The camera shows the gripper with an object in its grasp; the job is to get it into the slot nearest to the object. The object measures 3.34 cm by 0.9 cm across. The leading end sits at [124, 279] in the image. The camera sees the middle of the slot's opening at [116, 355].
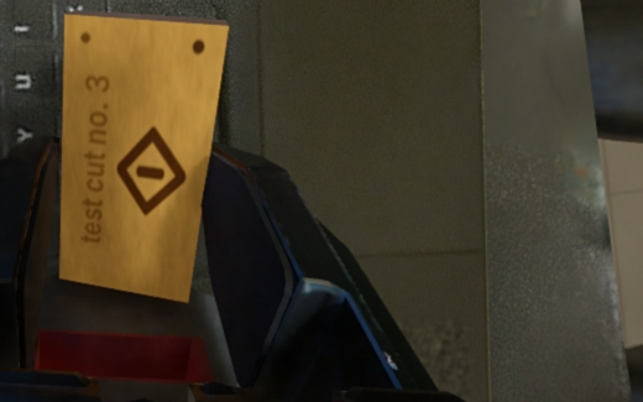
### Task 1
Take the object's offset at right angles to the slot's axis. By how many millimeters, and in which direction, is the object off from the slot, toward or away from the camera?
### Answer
22.0 mm away from the camera
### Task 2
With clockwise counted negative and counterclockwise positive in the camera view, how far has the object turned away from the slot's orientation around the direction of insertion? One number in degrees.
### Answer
-11°
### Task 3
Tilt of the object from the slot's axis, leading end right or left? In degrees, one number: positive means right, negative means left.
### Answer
1
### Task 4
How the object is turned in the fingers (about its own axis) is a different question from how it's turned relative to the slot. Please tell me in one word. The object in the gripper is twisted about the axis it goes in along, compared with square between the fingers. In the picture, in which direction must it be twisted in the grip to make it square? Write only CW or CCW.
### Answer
CCW
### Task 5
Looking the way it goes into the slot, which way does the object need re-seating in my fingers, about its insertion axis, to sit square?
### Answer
Counterclockwise
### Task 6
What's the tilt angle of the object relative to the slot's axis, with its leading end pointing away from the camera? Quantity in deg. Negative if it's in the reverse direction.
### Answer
1
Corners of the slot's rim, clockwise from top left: [39, 331], [191, 339], [202, 381], [33, 372]
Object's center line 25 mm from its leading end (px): [131, 197]
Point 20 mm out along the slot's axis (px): [123, 281]
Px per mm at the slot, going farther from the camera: 3.6
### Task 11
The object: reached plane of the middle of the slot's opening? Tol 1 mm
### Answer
No
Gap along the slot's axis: 3.3 mm
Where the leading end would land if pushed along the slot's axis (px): [123, 289]
